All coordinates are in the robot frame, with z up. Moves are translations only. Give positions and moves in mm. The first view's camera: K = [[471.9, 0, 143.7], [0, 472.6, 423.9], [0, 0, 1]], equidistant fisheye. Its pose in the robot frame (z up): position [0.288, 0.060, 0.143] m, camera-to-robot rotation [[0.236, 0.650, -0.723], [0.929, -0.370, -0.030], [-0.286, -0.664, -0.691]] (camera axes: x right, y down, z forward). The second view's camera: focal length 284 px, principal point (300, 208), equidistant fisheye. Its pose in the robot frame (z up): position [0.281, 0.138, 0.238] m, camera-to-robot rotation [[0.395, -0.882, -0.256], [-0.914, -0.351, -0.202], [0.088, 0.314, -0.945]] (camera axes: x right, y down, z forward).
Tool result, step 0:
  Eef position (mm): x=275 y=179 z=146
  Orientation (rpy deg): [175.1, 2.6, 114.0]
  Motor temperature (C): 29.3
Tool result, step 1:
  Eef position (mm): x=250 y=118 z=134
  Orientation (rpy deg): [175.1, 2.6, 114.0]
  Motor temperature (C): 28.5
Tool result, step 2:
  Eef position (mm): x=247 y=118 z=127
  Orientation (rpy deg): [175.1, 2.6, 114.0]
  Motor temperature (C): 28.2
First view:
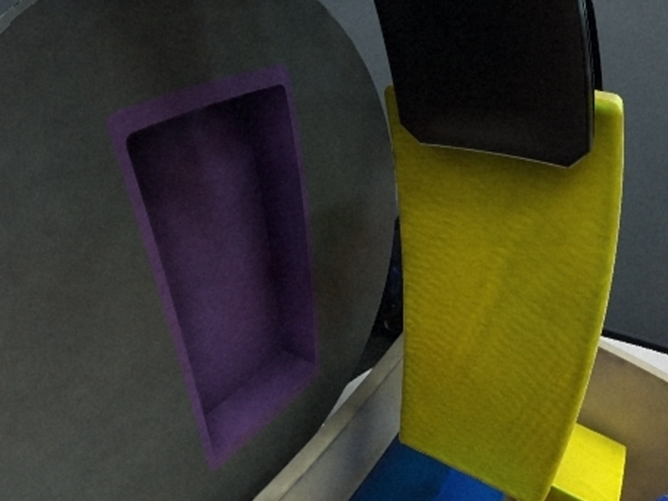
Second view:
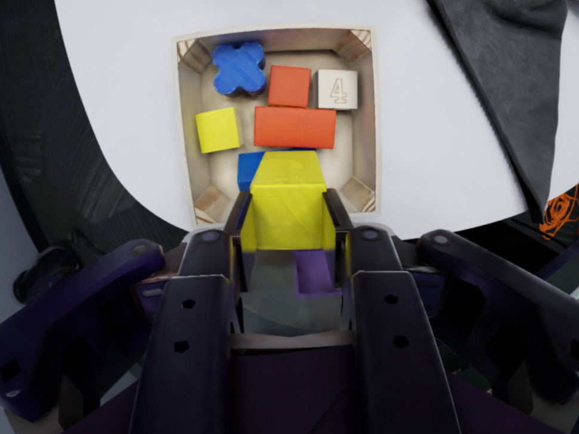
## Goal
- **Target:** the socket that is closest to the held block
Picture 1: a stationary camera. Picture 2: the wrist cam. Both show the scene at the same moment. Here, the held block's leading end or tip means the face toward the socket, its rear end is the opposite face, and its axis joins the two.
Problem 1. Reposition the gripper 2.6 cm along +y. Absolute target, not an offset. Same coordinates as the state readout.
x=247 y=144 z=127
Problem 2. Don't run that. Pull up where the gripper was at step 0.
x=275 y=179 z=146
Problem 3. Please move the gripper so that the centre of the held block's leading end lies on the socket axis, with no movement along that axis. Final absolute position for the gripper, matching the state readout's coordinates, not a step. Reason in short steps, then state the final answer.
Now at x=247 y=118 z=127
Move by x=8 y=-18 z=-3
x: 247 + 8 = 255
y: 118 - 18 = 100
z: 127 - 3 = 124
So: x=255 y=100 z=124
